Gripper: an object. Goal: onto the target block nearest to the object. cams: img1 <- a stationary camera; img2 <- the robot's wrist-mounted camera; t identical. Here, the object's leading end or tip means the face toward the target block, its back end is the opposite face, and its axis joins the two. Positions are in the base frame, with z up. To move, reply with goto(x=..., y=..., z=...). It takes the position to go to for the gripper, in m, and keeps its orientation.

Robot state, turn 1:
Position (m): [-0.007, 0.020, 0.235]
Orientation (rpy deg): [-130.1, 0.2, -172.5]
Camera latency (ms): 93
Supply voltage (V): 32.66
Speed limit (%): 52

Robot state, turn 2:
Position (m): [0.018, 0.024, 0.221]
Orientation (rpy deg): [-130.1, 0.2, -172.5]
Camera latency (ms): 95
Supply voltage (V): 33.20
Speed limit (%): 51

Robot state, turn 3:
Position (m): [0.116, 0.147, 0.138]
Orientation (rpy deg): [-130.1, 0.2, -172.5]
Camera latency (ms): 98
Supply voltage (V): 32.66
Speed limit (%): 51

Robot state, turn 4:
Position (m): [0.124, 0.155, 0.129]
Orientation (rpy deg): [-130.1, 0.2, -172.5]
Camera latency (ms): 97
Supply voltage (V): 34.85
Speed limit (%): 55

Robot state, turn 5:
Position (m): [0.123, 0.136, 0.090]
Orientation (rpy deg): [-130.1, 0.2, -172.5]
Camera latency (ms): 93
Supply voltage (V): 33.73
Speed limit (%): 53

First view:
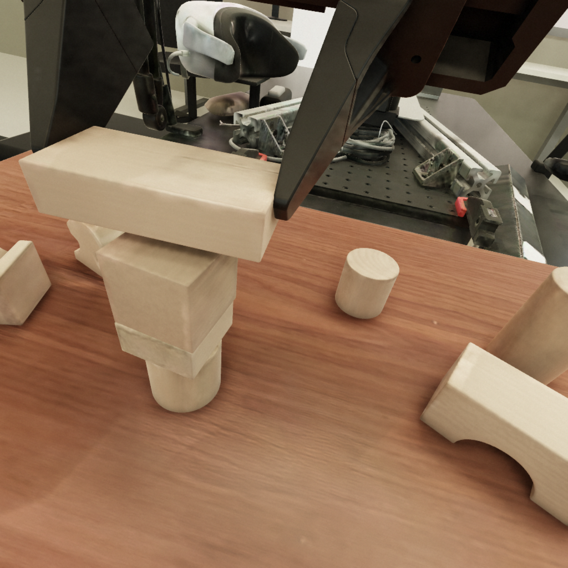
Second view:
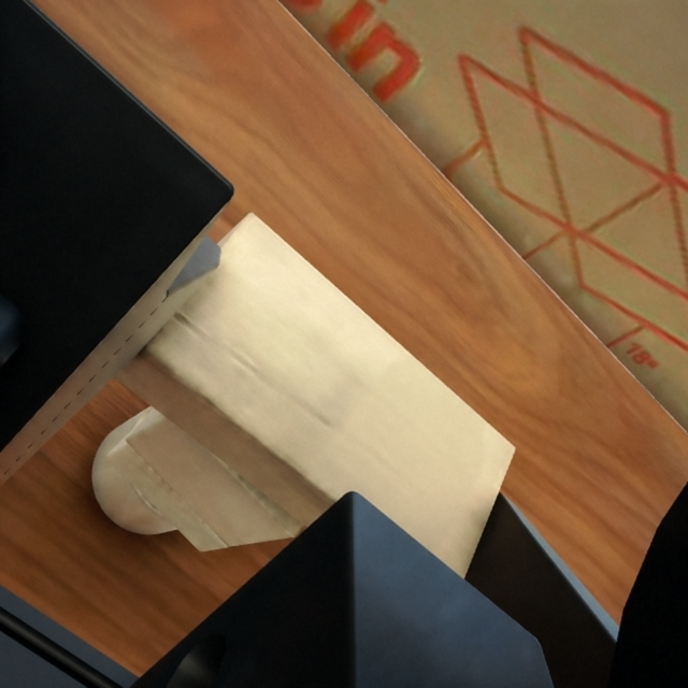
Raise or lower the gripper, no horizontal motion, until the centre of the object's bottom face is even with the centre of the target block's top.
goto(x=0.123, y=0.136, z=0.082)
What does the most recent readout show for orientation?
[-130.1, 0.2, -172.5]
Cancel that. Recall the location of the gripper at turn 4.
[0.124, 0.155, 0.129]
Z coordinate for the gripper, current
0.090
